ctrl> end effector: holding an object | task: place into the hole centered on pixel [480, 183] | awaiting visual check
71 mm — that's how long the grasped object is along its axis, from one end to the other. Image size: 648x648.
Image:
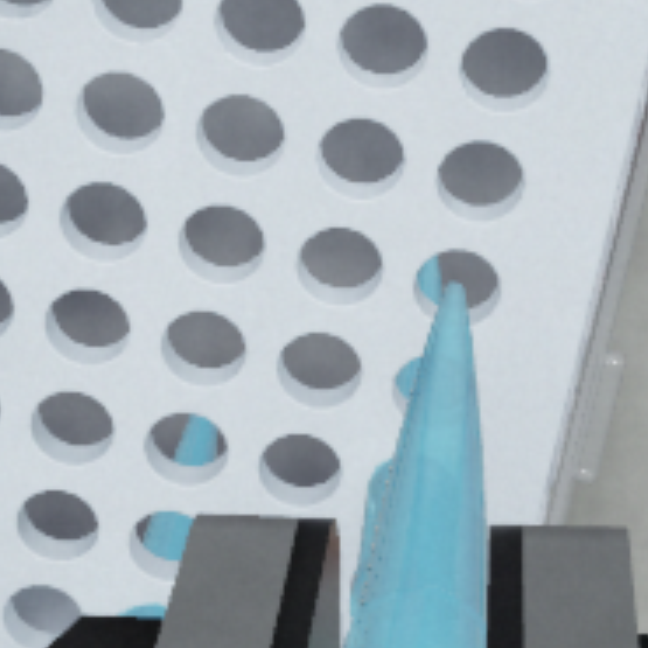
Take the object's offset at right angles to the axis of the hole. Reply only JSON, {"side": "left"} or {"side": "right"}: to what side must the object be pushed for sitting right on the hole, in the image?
{"side": "right"}
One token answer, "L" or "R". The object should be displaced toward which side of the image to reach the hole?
R
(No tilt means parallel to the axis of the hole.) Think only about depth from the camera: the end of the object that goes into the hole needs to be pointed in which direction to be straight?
Toward the camera
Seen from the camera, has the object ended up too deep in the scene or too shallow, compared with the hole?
Too shallow
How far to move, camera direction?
3.7 mm away from the camera.
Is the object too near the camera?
Yes
